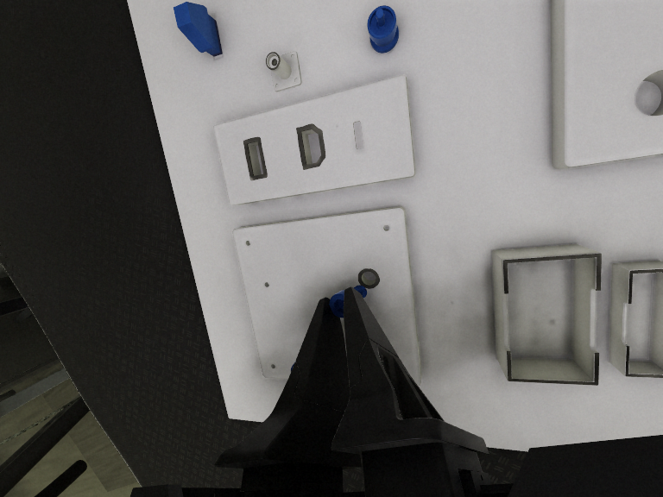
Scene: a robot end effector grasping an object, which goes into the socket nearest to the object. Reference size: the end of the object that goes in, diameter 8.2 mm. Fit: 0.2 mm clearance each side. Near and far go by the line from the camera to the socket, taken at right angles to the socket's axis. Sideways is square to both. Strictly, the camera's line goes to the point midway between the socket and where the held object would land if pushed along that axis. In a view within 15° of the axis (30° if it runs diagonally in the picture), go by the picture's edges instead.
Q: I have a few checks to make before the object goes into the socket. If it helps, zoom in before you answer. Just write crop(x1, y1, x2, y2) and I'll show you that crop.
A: crop(330, 250, 430, 350)
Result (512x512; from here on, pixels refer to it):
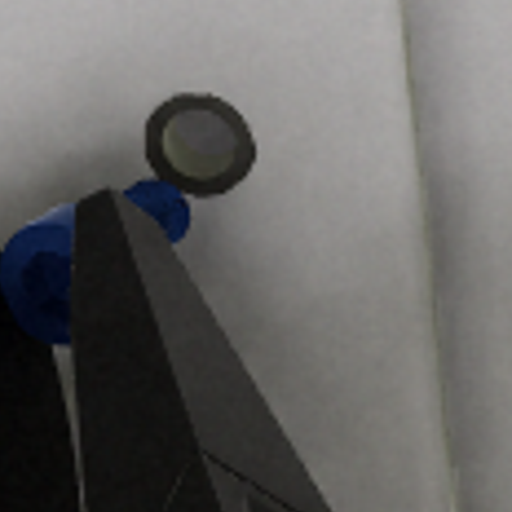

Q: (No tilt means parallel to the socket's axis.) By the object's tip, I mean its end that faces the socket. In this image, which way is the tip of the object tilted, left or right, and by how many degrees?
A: Right, 12.3 degrees

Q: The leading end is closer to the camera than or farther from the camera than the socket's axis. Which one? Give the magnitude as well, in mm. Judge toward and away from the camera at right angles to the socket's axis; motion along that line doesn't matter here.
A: farther, 8.9 mm

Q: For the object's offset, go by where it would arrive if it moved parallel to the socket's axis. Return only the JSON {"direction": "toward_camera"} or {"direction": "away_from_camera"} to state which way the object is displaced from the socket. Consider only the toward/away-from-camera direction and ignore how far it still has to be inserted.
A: {"direction": "away_from_camera"}

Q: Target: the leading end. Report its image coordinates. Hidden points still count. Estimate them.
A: (157, 212)

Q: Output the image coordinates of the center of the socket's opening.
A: (198, 145)

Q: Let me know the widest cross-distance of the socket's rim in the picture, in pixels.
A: 77 px

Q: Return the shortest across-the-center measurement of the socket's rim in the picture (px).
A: 71 px

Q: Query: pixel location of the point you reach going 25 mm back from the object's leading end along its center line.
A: (65, 276)

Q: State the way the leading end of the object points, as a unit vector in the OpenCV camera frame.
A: [0.46, -0.13, 0.88]

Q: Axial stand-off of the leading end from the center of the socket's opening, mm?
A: 2.0 mm

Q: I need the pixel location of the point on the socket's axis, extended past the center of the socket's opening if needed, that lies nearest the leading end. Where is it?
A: (195, 151)

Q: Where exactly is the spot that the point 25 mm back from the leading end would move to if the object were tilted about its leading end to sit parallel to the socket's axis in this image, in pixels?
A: (113, 300)

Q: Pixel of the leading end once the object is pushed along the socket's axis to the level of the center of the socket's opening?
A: (161, 205)

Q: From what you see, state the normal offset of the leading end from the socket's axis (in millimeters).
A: 8.9 mm
